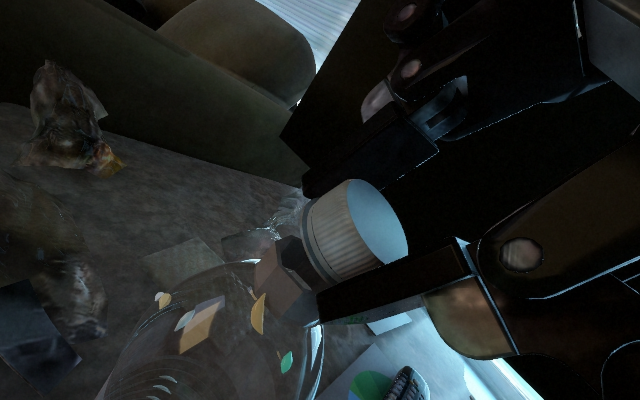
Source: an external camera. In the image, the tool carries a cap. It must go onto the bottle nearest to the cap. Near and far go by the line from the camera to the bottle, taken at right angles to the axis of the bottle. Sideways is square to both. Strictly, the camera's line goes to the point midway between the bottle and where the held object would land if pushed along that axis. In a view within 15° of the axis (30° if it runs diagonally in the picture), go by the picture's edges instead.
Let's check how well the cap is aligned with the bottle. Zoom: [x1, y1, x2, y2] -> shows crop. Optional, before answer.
[220, 180, 390, 350]
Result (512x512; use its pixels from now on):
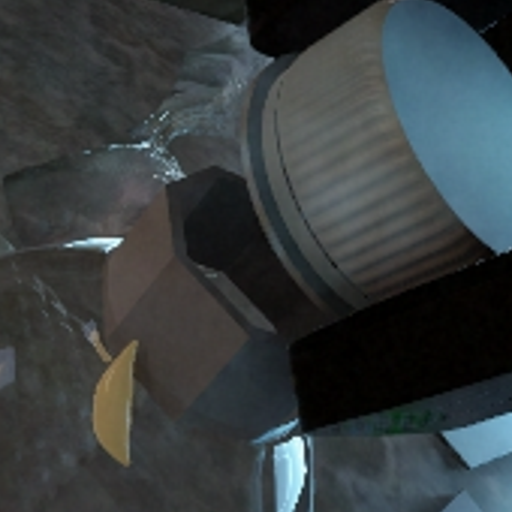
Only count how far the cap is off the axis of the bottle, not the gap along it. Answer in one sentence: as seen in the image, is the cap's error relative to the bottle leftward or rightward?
Its error is rightward.
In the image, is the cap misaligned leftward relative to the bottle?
No
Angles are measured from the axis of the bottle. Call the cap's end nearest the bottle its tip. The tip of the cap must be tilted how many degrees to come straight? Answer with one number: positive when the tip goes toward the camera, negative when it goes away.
+12°
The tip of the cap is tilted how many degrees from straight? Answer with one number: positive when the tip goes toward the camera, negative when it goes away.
-12°
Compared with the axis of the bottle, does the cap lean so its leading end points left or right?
Left
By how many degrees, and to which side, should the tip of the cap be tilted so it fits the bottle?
17° to the right
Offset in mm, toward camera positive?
-6.1 mm
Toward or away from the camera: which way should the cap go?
Toward the camera
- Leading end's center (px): x=353, y=191
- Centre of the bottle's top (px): x=270, y=255
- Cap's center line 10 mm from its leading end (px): x=431, y=149
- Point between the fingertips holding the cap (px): x=334, y=199
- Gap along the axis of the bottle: 8.2 mm
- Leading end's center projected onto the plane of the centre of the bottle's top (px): x=305, y=246
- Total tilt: 21°
